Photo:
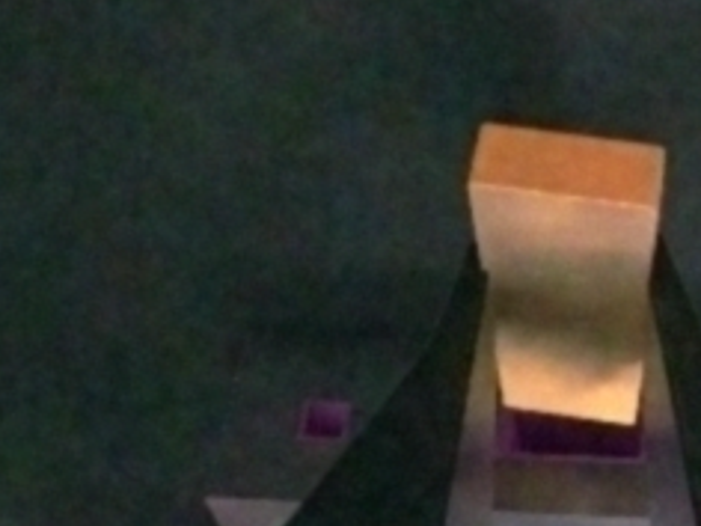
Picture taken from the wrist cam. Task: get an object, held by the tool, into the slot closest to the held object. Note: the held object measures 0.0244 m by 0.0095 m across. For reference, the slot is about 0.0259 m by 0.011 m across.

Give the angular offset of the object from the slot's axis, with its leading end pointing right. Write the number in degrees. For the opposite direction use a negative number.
-0.4

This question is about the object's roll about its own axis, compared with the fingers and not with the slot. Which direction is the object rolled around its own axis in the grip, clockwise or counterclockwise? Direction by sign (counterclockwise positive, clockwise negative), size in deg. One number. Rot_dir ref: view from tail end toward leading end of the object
-10.0

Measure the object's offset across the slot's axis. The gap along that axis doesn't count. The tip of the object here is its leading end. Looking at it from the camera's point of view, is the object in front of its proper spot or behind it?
front

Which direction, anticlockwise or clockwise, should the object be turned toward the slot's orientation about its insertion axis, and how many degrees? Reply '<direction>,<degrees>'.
anticlockwise,5.5

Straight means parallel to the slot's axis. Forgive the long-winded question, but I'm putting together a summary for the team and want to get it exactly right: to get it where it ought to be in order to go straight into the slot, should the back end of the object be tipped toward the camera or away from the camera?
Away

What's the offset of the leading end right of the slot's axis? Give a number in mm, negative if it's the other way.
0

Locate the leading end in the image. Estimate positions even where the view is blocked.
[573, 392]

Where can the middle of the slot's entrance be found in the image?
[576, 431]

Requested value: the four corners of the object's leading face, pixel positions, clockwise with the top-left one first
[513, 360], [641, 378], [634, 425], [504, 406]

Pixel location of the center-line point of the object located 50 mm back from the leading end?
[569, 260]

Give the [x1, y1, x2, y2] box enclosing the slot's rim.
[509, 406, 641, 458]

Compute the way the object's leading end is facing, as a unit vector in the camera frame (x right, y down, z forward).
[0.00, 0.34, 0.94]

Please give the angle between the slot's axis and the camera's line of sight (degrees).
32.0°

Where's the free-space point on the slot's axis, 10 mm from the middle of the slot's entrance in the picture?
[575, 404]

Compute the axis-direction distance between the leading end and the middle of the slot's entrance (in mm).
19 mm

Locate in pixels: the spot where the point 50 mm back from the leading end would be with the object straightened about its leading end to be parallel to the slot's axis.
[565, 208]

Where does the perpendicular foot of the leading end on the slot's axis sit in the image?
[574, 379]

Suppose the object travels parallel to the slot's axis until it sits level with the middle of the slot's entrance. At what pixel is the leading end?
[575, 444]
